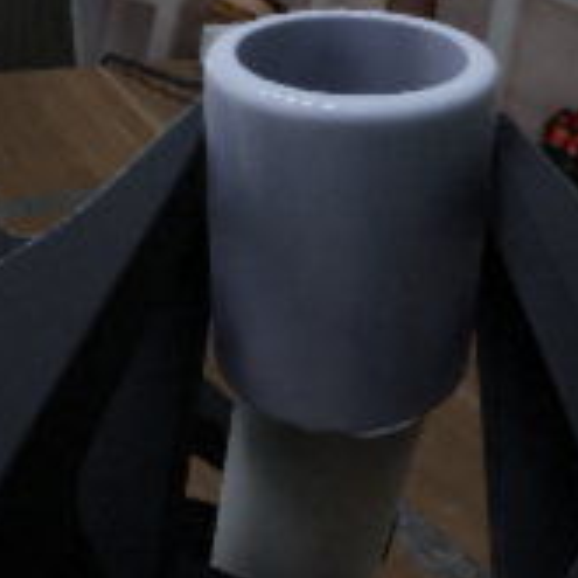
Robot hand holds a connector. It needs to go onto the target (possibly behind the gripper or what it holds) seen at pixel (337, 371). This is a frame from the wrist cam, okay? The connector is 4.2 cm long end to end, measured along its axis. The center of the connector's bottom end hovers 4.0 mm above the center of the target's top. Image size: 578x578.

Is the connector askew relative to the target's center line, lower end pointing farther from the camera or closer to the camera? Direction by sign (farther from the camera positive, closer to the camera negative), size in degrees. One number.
1
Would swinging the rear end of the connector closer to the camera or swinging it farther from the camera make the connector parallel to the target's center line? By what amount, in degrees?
1° farther
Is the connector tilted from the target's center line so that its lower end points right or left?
right
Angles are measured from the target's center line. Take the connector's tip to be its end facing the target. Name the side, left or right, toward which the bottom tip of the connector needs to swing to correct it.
left
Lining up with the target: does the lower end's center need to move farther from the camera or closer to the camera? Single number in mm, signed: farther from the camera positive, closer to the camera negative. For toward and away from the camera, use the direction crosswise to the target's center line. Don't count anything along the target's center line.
0.6
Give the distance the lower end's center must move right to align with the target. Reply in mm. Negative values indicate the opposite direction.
0.1
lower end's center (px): [341, 351]
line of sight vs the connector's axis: 52°
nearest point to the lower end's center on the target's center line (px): [342, 349]
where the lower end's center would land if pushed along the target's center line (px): [336, 373]
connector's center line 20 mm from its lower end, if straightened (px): [368, 223]
